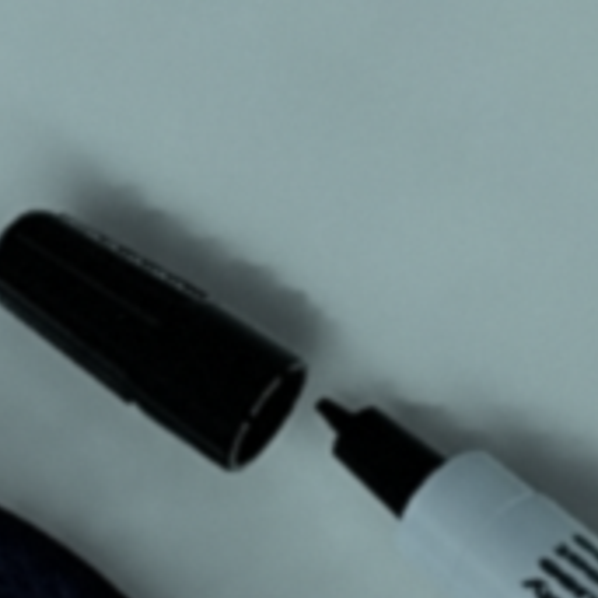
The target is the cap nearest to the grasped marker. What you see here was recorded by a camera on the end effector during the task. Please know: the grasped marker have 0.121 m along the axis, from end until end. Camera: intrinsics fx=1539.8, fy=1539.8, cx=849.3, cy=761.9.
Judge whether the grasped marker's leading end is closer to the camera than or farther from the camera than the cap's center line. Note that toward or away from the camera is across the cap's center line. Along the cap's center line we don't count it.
farther
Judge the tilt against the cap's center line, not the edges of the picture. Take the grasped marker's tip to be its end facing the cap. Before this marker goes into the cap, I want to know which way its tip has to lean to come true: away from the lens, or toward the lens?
Toward the lens
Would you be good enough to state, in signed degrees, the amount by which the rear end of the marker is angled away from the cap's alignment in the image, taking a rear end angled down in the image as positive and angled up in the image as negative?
+5.3°
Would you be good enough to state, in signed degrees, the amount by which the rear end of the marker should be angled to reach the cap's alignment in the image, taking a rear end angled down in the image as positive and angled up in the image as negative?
-5.3°
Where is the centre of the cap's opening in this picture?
(269, 417)
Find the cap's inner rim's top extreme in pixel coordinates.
(302, 368)
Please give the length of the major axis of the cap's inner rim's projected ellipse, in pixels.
116 px
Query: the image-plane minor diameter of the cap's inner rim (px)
30 px
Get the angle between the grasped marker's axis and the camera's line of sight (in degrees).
60.4 degrees
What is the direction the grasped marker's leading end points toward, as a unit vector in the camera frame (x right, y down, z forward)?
[-0.77, -0.63, 0.12]
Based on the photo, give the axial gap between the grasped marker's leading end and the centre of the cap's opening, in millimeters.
2.8 mm
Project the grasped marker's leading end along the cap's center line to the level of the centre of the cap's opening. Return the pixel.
(300, 390)
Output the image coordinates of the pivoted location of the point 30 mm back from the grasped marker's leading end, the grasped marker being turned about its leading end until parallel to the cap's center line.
(535, 547)
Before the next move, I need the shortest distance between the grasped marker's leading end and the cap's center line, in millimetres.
6.8 mm
